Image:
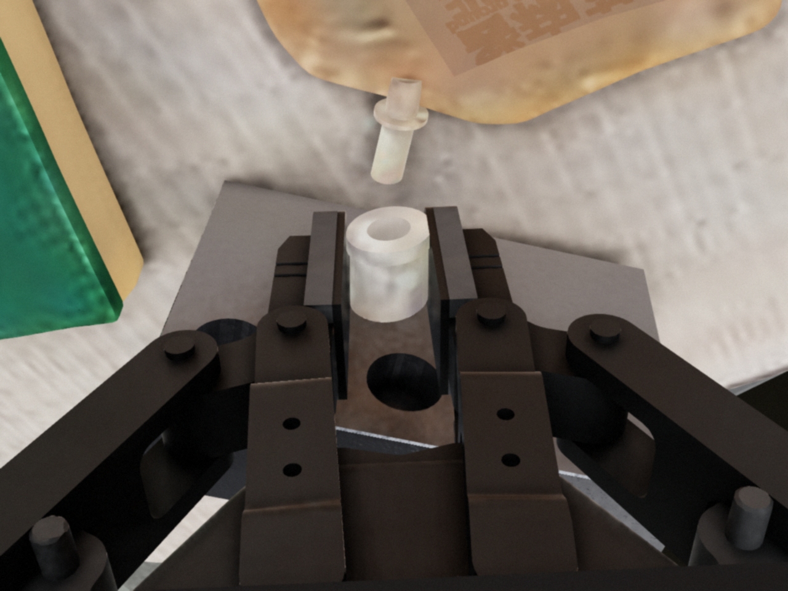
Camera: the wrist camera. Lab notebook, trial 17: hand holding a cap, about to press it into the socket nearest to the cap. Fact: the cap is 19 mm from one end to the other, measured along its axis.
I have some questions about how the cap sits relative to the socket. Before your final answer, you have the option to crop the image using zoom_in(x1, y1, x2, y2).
zoom_in(220, 170, 540, 490)
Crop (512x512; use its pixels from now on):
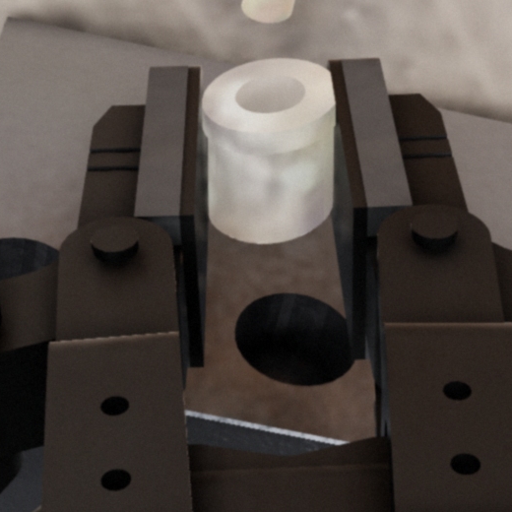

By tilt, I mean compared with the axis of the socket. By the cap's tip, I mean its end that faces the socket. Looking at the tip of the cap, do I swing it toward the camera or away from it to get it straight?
Away

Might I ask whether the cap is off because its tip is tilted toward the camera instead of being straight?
Yes

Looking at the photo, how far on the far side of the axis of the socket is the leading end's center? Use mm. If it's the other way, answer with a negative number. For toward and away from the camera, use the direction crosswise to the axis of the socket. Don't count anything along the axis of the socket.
-4.6

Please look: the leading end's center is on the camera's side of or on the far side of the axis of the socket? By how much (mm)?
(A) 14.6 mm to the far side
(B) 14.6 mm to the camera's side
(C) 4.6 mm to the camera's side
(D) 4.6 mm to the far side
C

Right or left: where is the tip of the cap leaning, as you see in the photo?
right

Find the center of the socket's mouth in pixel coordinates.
x=295, y=337

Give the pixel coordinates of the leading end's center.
x=268, y=214

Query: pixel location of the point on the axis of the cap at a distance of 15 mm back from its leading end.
x=268, y=116

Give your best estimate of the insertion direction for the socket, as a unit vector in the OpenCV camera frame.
[-0.20, 0.75, 0.63]

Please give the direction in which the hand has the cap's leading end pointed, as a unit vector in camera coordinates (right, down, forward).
[-0.01, 0.83, 0.55]

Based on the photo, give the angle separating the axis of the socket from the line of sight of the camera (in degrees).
46 deg

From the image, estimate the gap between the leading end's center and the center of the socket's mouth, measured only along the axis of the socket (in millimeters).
24.8 mm

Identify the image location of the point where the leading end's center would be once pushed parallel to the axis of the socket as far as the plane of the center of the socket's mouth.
x=234, y=343

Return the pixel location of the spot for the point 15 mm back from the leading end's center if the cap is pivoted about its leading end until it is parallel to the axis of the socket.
x=291, y=125
